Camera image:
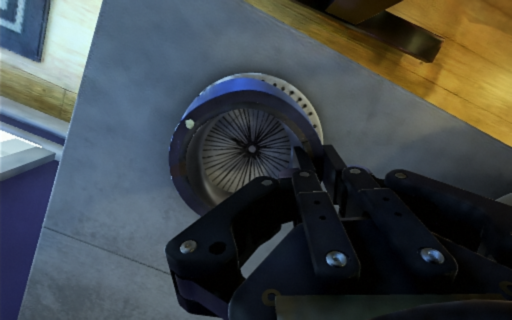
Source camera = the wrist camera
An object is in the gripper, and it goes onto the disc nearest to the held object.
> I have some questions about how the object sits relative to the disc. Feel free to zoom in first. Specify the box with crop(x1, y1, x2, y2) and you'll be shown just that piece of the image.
crop(120, 0, 420, 300)
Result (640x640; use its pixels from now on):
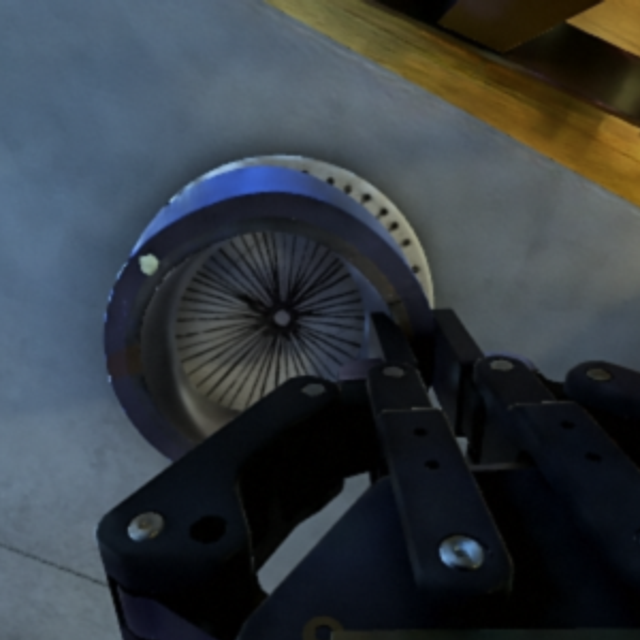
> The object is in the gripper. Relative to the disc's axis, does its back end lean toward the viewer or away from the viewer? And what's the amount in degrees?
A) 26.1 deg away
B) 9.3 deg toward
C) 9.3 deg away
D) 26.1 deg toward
C
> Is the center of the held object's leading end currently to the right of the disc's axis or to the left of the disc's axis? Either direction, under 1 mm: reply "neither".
left
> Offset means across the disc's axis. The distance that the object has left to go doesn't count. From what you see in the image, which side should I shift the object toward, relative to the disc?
The right
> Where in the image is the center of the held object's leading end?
(271, 322)
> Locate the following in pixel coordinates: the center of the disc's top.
(280, 317)
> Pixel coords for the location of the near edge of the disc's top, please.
(296, 155)
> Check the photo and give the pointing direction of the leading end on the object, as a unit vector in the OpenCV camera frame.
[0.01, -0.45, 0.89]
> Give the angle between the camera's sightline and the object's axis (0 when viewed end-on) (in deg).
25.1 deg
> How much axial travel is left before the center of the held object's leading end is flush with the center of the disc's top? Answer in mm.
Hard to tell from this far: roughly 0 to 13 mm. A closer look would help.
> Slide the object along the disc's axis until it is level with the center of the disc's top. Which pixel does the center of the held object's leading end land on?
(271, 315)
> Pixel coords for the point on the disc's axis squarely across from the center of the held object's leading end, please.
(279, 324)
